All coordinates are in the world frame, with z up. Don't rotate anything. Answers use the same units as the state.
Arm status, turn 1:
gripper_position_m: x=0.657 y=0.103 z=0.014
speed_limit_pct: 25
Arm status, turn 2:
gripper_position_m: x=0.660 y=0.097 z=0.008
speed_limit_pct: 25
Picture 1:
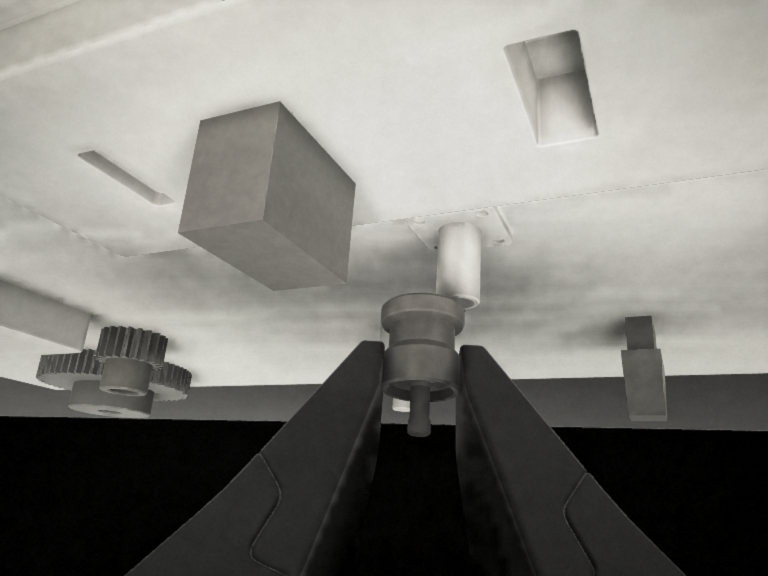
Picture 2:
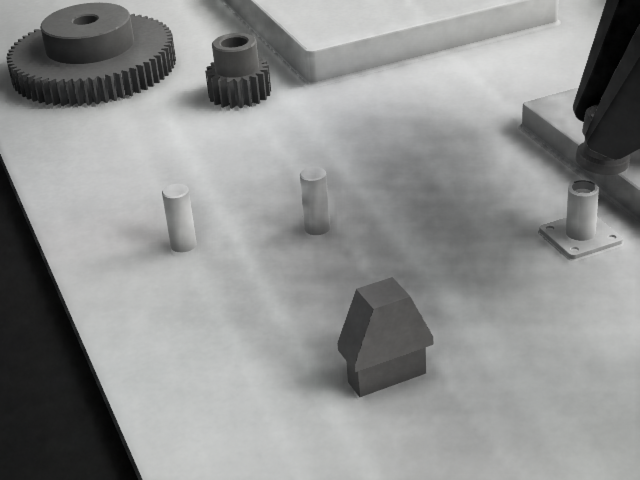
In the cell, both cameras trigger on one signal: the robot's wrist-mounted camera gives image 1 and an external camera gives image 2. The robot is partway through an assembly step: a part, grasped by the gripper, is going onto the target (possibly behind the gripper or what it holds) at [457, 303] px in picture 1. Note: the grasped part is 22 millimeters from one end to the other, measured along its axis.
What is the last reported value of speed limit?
25%

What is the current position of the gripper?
x=0.660 y=0.097 z=0.008

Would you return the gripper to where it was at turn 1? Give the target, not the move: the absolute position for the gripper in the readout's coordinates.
x=0.657 y=0.103 z=0.014

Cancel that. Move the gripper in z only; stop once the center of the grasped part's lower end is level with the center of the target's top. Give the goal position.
x=0.660 y=0.097 z=0.004
